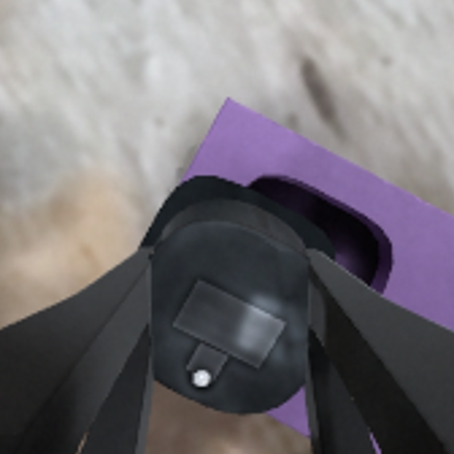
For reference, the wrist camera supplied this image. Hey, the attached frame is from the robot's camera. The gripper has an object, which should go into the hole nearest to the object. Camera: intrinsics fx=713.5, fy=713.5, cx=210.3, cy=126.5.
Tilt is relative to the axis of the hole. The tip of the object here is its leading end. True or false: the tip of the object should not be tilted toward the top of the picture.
True
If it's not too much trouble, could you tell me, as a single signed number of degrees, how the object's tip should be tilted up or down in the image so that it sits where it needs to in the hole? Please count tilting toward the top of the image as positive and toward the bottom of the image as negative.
-20°
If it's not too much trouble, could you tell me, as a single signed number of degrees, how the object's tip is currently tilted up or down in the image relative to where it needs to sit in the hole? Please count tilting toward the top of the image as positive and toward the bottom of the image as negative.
+20°
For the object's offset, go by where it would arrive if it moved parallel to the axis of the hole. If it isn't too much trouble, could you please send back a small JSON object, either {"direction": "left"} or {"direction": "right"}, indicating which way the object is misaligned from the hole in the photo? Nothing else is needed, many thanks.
{"direction": "left"}
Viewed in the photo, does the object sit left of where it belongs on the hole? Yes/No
Yes
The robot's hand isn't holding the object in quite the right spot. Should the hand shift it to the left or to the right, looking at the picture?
It should shift it to the right.
